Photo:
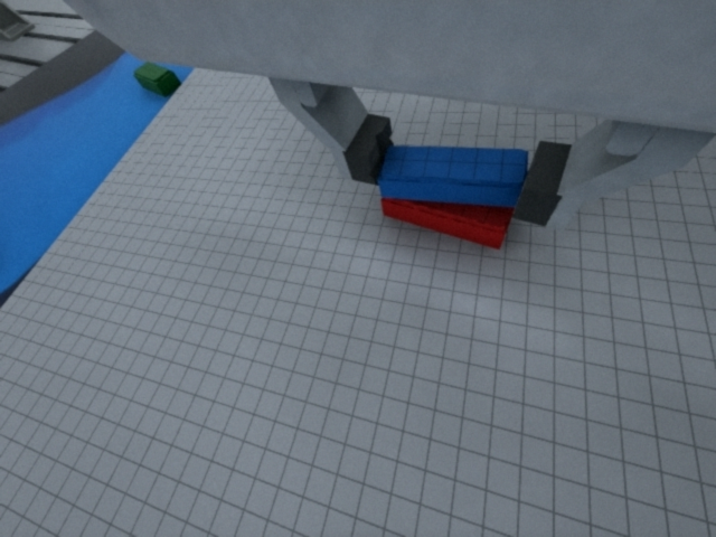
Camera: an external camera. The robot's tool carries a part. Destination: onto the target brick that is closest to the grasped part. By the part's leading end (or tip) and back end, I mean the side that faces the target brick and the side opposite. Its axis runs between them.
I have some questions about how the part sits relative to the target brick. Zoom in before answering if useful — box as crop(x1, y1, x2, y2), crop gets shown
crop(320, 40, 580, 300)
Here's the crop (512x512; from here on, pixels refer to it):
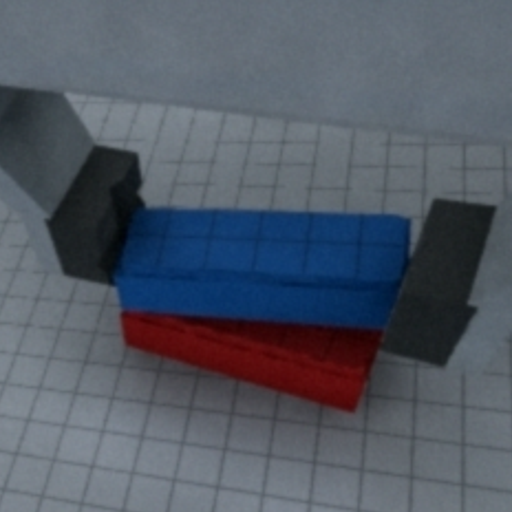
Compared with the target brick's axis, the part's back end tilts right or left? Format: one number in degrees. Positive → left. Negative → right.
0.8
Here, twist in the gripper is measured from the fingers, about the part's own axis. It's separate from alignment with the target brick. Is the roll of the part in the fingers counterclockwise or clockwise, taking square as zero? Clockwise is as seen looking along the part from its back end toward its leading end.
Counterclockwise
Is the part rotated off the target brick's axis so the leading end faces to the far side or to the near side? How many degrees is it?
Far side, 4.2 degrees
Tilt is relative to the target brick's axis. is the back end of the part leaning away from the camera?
no
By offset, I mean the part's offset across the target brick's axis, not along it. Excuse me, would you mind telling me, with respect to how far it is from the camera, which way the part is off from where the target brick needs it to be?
Too far from the camera
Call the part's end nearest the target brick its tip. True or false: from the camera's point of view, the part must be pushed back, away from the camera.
False
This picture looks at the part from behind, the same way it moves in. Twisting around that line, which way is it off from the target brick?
Counterclockwise.
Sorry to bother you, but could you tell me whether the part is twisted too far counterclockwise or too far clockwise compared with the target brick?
Counterclockwise
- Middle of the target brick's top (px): (248, 309)
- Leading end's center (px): (254, 284)
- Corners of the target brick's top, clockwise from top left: (152, 256), (386, 312), (363, 373), (122, 306)
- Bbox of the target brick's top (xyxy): [122, 256, 386, 373]
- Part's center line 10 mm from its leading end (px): (257, 246)
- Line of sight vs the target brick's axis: 40.8 degrees
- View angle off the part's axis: 38.8 degrees
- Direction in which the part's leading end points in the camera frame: [0.21, 0.41, 0.89]
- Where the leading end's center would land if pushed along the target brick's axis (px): (253, 298)
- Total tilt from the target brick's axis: 4.3 degrees
